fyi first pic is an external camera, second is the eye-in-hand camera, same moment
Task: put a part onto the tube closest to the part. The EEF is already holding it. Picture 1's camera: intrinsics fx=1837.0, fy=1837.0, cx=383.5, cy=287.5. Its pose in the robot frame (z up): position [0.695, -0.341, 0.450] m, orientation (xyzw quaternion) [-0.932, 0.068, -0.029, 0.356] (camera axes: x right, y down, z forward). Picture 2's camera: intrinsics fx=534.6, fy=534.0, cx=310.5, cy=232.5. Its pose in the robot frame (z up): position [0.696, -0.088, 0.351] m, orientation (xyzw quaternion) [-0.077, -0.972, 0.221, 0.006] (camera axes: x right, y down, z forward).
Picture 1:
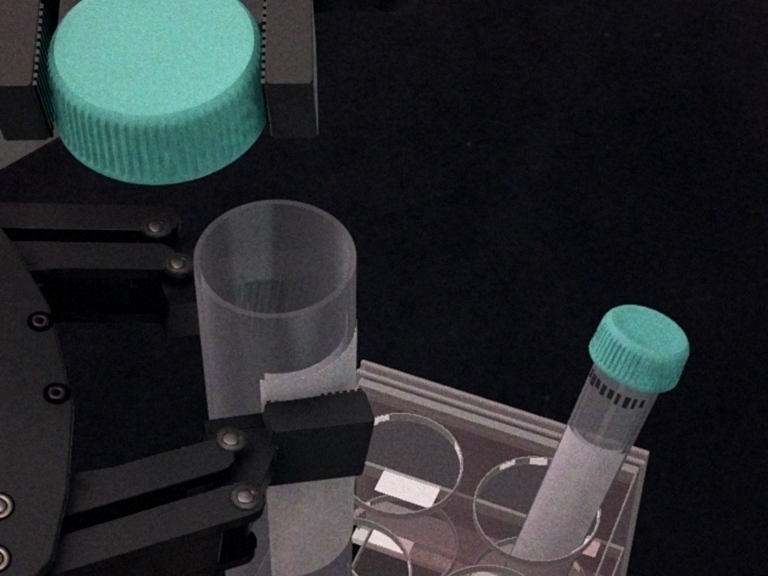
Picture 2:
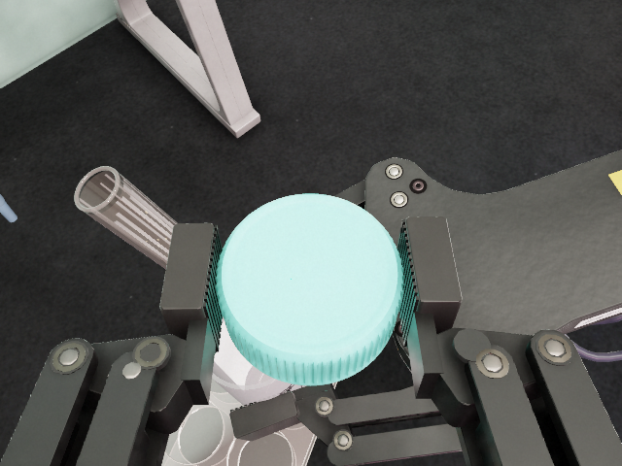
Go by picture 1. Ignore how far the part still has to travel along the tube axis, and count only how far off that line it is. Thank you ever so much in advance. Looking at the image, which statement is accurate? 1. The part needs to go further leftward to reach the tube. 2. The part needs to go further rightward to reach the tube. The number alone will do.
2
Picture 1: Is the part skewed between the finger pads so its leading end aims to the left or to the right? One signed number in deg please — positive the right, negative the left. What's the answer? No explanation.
-1
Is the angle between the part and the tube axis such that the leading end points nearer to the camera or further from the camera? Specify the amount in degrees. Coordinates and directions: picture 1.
Further, 3°
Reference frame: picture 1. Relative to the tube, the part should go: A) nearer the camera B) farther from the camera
A
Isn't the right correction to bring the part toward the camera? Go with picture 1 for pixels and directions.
Yes
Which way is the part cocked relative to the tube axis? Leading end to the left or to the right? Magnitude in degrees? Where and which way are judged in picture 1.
Right, 1°
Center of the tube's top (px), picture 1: (274, 256)
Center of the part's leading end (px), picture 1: (163, 105)
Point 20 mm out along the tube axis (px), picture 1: (270, 173)
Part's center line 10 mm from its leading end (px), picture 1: (156, 60)
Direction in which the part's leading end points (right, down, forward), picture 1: [0.01, 0.62, 0.78]
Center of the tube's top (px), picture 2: (248, 333)
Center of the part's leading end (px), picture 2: (310, 298)
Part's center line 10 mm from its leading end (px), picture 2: (309, 277)
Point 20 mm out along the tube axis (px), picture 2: (236, 309)
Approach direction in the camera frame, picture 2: [0.02, 0.43, 0.90]
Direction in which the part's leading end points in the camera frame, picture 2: [0.01, 0.49, 0.87]
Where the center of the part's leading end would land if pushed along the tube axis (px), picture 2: (313, 340)
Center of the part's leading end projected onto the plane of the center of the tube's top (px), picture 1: (179, 248)
